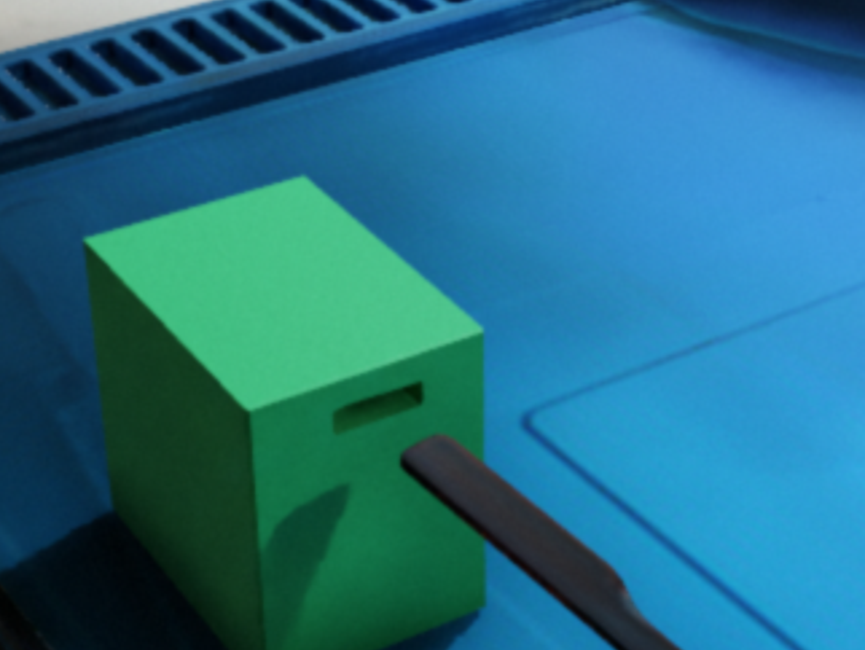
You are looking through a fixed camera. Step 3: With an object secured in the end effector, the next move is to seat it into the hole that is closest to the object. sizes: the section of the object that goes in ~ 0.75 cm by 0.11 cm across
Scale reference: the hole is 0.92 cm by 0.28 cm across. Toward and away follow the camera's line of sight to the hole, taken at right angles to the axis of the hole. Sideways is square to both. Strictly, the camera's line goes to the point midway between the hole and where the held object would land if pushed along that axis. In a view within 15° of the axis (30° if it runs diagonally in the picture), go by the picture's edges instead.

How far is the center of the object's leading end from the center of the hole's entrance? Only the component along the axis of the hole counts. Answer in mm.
7 mm
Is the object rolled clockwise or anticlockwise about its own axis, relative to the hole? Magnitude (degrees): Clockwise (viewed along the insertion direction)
11° clockwise
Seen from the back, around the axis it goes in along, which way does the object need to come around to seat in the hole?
Counterclockwise
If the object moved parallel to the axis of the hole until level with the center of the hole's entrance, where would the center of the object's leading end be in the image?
(377, 404)
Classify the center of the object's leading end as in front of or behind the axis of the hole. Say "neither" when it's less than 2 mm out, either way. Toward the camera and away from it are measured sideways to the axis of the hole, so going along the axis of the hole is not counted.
neither
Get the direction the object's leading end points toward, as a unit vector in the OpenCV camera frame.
[-0.64, -0.49, 0.59]
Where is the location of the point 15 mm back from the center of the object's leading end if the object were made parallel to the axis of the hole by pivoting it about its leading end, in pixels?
(511, 532)
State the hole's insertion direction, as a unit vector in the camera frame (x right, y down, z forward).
[-0.55, -0.42, 0.72]
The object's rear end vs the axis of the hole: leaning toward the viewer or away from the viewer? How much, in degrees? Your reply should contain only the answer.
10° away
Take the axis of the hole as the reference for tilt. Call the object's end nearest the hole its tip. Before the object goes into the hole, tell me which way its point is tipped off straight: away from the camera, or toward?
Toward
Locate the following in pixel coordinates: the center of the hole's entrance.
(378, 407)
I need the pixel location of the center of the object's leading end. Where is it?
(417, 442)
